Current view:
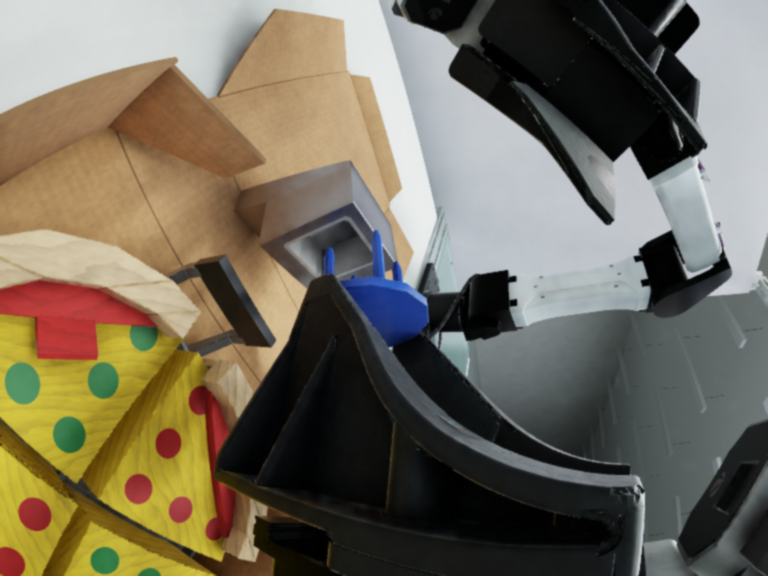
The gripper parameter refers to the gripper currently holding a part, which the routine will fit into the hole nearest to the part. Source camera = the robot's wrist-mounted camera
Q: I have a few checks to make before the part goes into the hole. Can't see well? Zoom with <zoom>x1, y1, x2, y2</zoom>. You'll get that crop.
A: <zoom>280, 170, 490, 380</zoom>
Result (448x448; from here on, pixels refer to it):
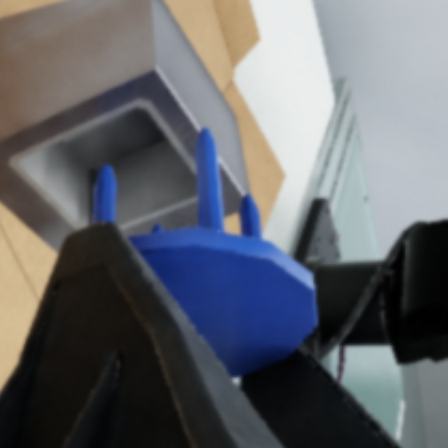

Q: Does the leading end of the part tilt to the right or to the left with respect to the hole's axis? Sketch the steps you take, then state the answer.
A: Leading end at (178, 182)
30 mm back along its center line: (183, 292)
If it were straight, that would be at (190, 292)
The difference has a component of 7.5 px to the left
At about 4.93 px/mm, that's 7.5 / 4.93 = 1.5 mm
Its tail end leans asin(1.5 / 30) = 3° that way, so its leading end points to the right
Answer: Right

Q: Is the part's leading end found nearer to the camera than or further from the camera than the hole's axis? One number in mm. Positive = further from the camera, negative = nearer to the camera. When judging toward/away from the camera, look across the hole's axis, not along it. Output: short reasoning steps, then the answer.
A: Leading end at (178, 182), hole at (114, 176)
Gap along the axis ≈ 5.0 mm
Pushed straight in, it lands at (177, 165)
Its miss has a component of 6.8 px nearer to the camera
Scale that way ≈ 2.89 px/mm
Offset = 6.8 / 2.89 = 2.4 mm
Answer: -2.4

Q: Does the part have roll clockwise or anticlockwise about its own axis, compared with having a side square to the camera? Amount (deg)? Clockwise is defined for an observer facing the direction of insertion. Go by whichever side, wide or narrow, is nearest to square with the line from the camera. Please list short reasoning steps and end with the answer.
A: Across its leading end, its midline runs from (127, 200) to (233, 163)
Square to the camera, that would run from (120, 184) to (237, 180)
So it's rolled about 25° anticlockwise
Answer: Anticlockwise, 25 degrees

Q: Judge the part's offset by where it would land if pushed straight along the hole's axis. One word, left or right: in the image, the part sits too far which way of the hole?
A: right
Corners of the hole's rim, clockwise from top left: (15, 161), (142, 104), (207, 191), (91, 236)
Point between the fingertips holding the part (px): (218, 283)
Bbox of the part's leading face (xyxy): [98, 124, 254, 231]
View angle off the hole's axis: 48 degrees
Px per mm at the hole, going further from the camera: 2.9
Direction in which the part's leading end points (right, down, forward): [-0.06, -0.81, 0.59]
